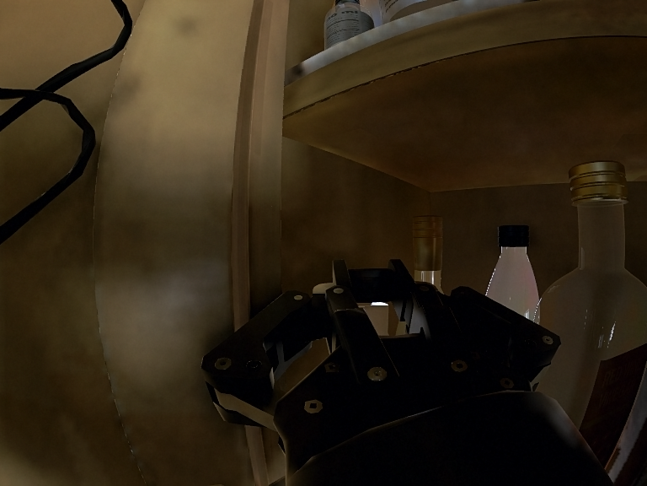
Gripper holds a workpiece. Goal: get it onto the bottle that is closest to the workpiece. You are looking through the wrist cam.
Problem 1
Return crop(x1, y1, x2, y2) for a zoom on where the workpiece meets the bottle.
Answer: crop(310, 250, 410, 350)
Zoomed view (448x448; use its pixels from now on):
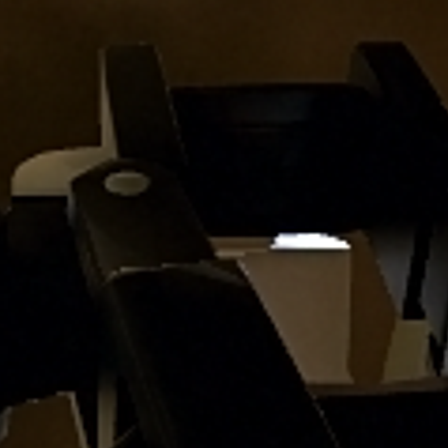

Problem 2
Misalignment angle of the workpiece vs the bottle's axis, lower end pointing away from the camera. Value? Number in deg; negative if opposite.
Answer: -8

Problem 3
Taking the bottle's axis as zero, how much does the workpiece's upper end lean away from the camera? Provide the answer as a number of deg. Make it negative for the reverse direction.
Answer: 8

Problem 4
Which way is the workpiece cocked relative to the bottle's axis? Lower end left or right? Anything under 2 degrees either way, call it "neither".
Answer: neither

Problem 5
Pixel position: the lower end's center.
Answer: (260, 230)

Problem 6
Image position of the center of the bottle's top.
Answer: (258, 249)

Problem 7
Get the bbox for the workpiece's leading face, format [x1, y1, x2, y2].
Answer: [149, 222, 372, 238]

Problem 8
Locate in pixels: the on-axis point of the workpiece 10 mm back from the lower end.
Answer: (260, 155)

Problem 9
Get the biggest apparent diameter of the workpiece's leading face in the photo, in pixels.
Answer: 223 px

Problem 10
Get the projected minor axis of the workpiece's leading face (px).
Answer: 15 px

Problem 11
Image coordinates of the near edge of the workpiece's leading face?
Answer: (260, 238)

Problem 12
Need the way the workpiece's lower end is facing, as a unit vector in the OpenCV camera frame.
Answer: [0.00, 0.99, -0.14]

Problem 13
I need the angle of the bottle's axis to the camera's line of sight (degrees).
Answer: 77 degrees

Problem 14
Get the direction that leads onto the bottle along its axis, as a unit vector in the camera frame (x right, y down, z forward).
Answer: [0.01, 1.00, 0.00]

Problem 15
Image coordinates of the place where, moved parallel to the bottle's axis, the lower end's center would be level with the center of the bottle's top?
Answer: (260, 249)
